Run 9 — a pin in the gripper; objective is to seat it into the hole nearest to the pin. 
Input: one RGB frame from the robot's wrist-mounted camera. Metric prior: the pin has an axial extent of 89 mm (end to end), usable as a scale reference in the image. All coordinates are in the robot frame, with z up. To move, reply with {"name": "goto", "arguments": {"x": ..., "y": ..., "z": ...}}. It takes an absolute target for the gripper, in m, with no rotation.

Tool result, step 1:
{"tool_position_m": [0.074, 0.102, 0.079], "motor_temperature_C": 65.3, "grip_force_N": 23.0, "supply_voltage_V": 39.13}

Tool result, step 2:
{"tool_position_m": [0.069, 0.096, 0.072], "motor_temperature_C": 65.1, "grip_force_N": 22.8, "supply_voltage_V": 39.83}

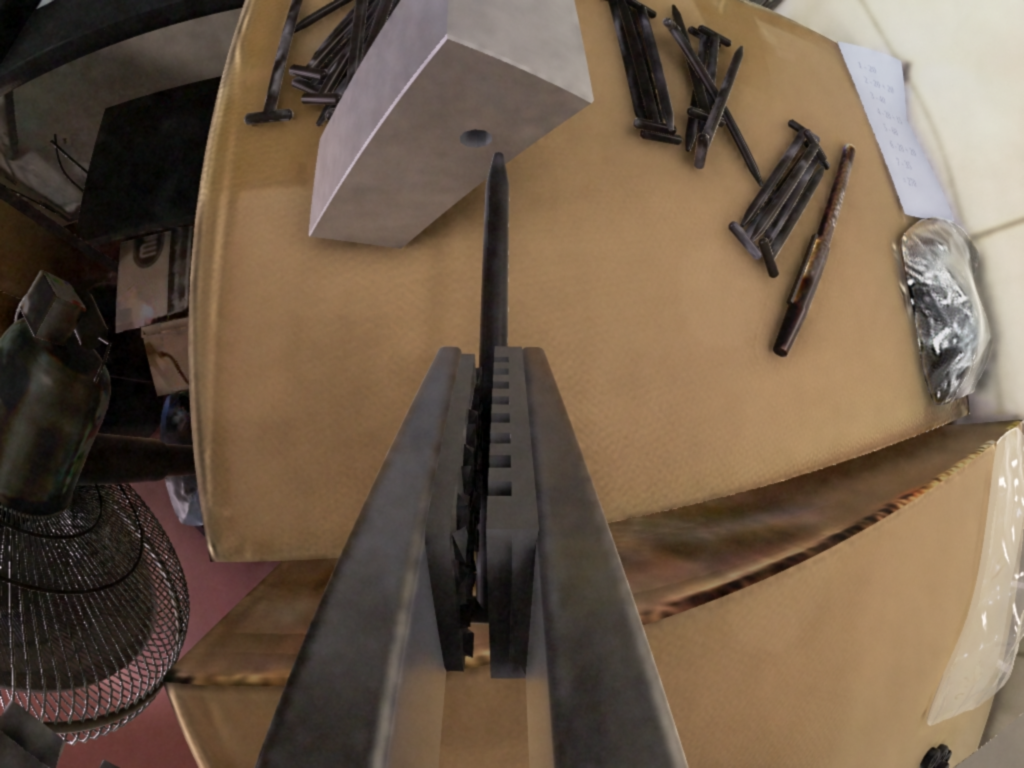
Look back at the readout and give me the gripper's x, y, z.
[0.069, 0.096, 0.072]
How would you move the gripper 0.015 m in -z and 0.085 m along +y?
{"name": "goto", "arguments": {"x": 0.069, "y": 0.181, "z": 0.057}}
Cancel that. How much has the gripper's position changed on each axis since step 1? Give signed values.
[-0.005, -0.006, -0.007]
